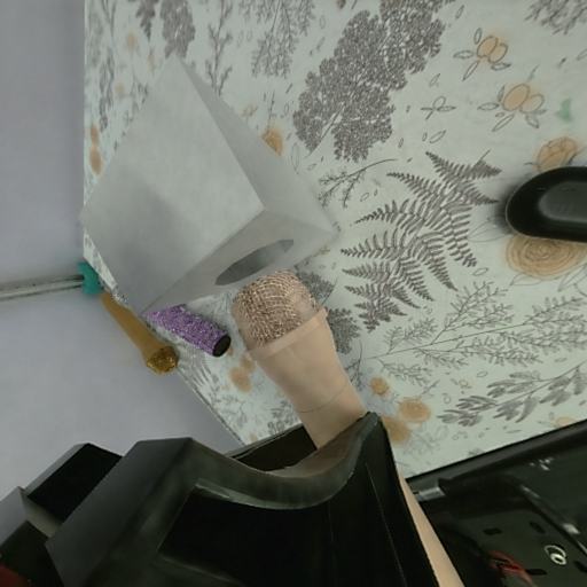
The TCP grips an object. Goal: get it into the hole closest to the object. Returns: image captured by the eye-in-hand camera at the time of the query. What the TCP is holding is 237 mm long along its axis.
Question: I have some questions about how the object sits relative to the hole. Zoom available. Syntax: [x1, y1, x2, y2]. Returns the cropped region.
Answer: [140, 200, 420, 480]
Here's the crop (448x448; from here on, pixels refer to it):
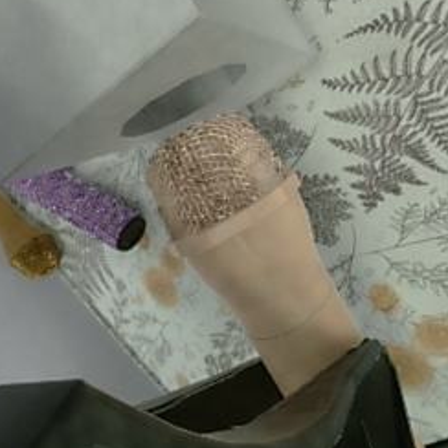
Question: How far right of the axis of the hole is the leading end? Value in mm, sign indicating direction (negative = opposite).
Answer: -4.4
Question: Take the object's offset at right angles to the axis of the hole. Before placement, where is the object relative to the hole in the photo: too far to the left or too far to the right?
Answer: It's too far to the left.
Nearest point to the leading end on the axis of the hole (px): [198, 123]
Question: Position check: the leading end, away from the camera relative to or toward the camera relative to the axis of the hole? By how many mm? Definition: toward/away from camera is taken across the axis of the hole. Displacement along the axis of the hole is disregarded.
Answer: Hard to tell from this view: probably between 15.0 mm toward and 2.0 mm toward. I'd look again from closer, or from another side.
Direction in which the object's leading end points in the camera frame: [-0.50, -0.87, -0.01]
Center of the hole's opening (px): [186, 102]
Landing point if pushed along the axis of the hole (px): [174, 106]
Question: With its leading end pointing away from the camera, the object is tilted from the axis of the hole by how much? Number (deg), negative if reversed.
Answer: -1
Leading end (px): [187, 127]
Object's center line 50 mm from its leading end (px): [256, 249]
